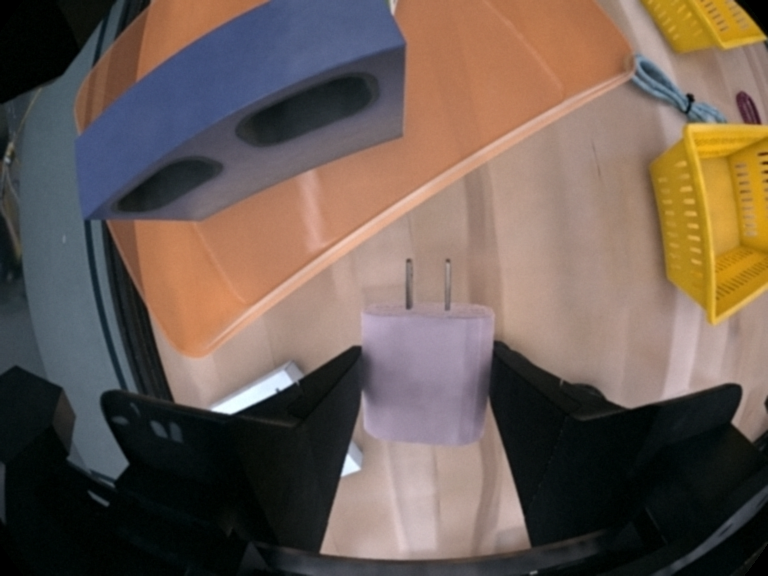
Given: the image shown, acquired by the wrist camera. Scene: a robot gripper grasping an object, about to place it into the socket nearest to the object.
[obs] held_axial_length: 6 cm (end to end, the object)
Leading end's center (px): x=428, y=258
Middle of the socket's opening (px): x=309, y=112
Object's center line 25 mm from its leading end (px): x=427, y=333
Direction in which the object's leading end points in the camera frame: [0.00, -1.00, -0.10]
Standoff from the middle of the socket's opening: 61 mm
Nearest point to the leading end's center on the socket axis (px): x=365, y=279
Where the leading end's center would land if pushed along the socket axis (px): x=369, y=91
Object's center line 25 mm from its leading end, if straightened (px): x=450, y=328

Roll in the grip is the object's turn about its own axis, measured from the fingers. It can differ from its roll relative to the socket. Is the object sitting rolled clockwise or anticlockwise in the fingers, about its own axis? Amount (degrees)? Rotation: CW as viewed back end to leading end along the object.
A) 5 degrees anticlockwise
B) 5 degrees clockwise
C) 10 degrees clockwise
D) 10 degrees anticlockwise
D

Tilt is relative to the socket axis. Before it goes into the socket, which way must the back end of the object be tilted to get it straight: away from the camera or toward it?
The back end must be tilted 3° away from the camera.

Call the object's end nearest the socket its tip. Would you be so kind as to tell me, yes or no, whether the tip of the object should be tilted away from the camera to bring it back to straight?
No

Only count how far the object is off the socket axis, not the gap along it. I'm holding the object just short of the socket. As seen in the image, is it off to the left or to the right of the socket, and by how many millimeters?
To the right, 22 mm

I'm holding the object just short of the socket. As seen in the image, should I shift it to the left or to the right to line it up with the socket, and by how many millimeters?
To the left, 22 mm

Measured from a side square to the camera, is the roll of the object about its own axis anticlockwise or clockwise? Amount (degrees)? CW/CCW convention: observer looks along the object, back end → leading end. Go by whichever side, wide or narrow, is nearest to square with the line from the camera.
6 degrees anticlockwise
